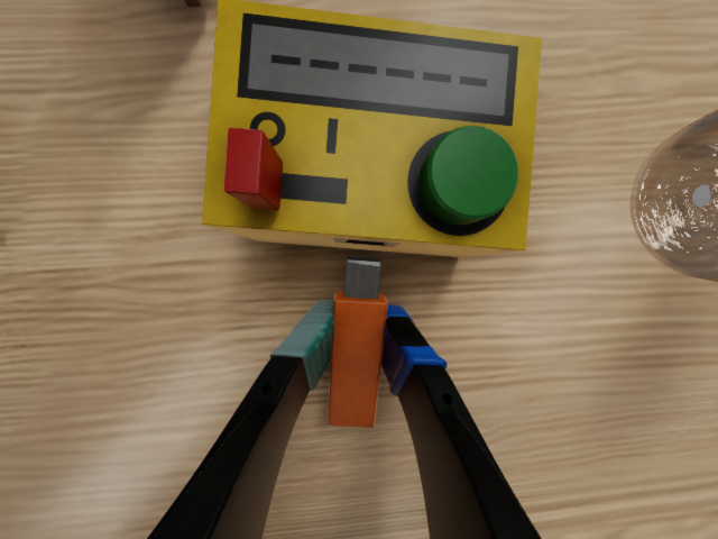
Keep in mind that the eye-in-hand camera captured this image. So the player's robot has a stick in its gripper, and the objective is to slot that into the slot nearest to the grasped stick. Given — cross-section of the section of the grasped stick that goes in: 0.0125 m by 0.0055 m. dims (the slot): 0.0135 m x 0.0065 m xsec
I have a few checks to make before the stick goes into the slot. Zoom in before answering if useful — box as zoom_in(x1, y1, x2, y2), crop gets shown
zoom_in(250, 180, 470, 400)
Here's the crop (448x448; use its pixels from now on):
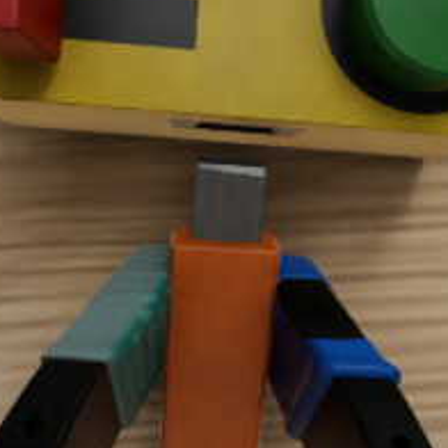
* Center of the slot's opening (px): (235, 128)
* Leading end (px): (231, 161)
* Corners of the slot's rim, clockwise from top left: (195, 122), (277, 129), (271, 133), (196, 127)
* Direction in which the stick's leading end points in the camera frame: [0.07, -0.96, -0.25]
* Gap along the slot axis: 6.4 mm
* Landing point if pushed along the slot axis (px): (234, 125)
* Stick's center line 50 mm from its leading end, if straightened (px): (210, 443)
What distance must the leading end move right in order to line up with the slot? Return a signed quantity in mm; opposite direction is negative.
+0.2
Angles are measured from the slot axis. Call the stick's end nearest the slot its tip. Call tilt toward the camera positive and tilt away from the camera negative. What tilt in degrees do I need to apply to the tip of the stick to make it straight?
-14°
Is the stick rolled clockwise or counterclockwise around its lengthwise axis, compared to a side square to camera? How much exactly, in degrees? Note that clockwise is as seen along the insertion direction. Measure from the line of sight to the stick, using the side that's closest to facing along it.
Clockwise, 2°
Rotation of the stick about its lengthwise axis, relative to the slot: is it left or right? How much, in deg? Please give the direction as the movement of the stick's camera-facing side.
Left, 1°
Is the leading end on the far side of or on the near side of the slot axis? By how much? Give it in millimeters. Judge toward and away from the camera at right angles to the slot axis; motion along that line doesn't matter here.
Can't tell exactly from this view: somewhere between 9.0 mm to the near side and 6.0 mm to the far side. A closer look or another angle would help.
